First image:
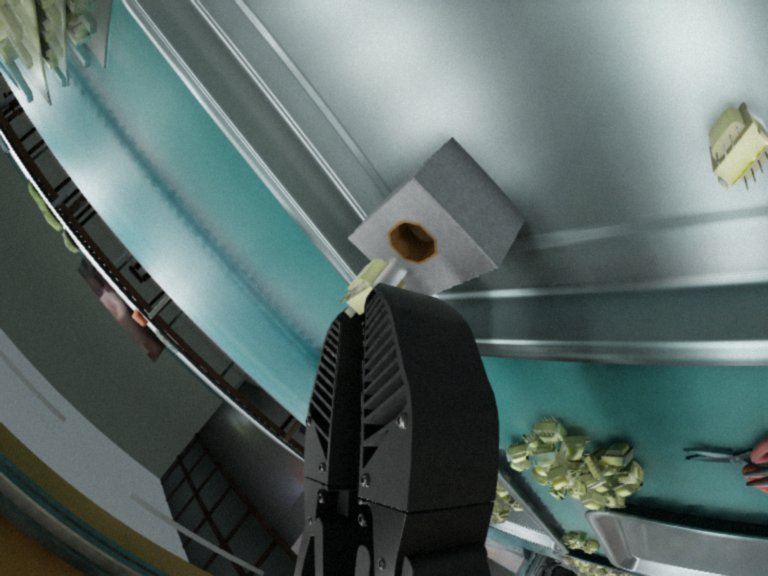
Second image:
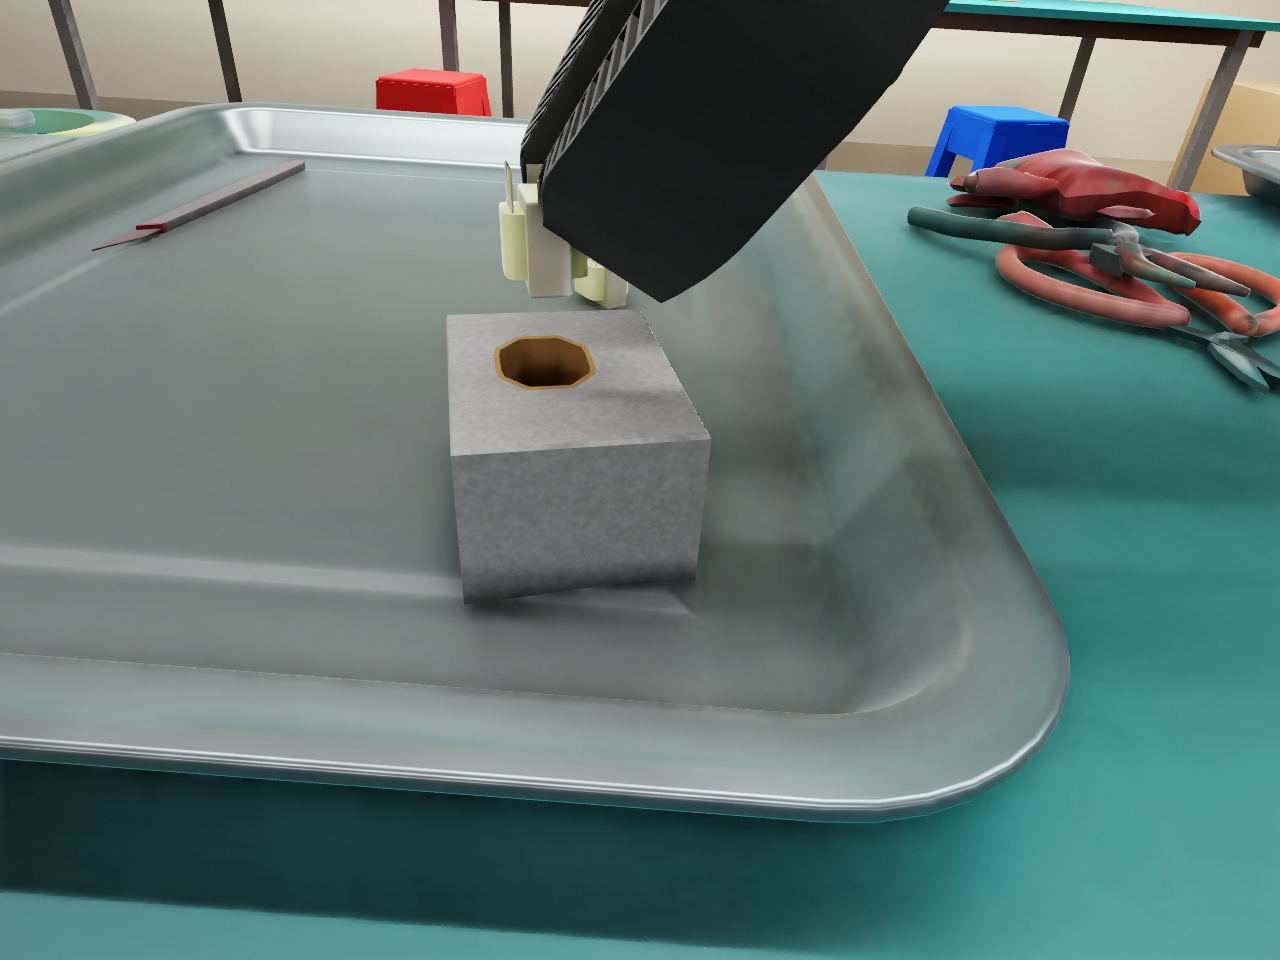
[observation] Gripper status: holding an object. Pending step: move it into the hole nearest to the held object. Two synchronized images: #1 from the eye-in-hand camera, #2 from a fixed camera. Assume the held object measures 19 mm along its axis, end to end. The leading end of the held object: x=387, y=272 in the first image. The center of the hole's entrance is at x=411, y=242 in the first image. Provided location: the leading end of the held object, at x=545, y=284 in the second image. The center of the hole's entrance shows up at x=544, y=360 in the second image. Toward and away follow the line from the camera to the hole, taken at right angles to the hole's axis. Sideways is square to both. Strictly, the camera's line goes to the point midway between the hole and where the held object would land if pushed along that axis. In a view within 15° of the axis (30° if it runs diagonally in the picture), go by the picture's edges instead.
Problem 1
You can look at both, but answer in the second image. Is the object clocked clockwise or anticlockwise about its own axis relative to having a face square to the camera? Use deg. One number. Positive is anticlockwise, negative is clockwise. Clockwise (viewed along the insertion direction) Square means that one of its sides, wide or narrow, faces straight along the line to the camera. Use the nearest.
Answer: 6
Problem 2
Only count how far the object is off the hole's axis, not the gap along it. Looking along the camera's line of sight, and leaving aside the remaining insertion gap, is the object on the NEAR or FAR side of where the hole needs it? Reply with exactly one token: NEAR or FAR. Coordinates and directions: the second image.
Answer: NEAR
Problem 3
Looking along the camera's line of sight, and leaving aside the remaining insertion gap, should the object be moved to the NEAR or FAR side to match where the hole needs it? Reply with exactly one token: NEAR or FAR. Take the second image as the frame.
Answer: FAR
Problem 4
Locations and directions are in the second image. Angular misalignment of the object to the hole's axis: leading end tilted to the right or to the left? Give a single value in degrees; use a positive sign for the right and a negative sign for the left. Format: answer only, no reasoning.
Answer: 1
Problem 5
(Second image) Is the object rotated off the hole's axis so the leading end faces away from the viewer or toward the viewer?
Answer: Toward
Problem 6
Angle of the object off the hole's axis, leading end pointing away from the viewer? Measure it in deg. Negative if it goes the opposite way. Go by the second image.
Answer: -5
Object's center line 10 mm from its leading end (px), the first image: x=371, y=292
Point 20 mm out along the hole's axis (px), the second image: x=542, y=248
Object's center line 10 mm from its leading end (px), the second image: x=543, y=221
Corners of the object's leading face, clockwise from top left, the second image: x=520, y=271, x=558, y=270, x=572, y=298, x=529, y=299
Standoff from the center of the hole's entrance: 15 mm
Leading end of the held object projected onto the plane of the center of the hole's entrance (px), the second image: x=546, y=364
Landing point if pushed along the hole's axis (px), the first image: x=410, y=244
